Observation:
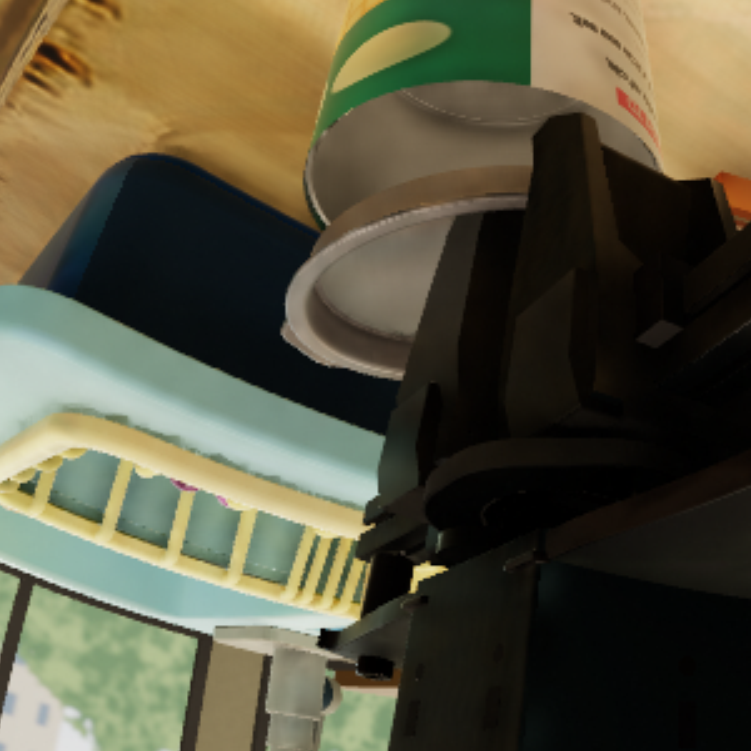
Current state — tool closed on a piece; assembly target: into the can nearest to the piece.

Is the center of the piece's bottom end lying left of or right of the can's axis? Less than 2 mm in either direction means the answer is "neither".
neither
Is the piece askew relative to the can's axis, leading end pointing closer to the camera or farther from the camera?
Closer
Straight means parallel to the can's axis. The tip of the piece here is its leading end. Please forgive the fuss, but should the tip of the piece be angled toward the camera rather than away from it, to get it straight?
No
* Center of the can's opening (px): [484, 200]
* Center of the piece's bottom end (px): [478, 262]
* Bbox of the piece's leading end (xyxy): [310, 164, 639, 334]
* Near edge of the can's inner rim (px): [492, 77]
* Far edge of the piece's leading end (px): [472, 333]
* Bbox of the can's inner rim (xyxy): [312, 78, 656, 289]
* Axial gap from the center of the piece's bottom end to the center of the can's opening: 13 mm
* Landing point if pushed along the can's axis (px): [481, 203]
